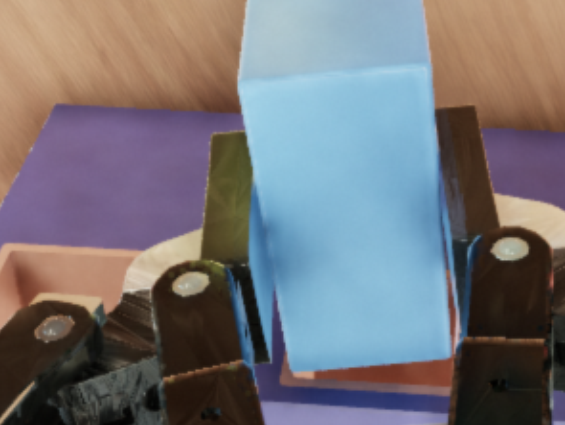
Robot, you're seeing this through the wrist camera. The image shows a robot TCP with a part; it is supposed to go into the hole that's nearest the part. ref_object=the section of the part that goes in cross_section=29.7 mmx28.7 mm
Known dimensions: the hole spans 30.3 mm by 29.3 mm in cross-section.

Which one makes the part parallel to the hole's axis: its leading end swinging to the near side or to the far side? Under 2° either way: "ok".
ok
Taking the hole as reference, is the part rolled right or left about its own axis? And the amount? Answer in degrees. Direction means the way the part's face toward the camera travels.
right, 6°
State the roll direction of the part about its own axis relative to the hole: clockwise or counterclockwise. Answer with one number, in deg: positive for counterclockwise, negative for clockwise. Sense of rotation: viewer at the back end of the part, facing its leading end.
6
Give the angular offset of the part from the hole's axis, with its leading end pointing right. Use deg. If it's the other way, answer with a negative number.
6
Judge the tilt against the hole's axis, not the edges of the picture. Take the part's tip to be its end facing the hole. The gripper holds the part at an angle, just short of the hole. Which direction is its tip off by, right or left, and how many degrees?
Right, 6 degrees
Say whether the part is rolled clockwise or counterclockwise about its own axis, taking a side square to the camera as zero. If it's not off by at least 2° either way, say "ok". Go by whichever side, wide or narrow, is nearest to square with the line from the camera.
clockwise
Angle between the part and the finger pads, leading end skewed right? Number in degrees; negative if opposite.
0
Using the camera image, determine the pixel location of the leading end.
(369, 311)
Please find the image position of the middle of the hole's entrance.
(380, 324)
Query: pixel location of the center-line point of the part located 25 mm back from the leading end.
(355, 204)
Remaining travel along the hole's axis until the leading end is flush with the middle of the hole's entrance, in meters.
0.0035 m
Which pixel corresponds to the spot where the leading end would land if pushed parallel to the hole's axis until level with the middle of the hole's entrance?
(368, 325)
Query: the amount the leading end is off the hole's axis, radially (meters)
0.0022 m
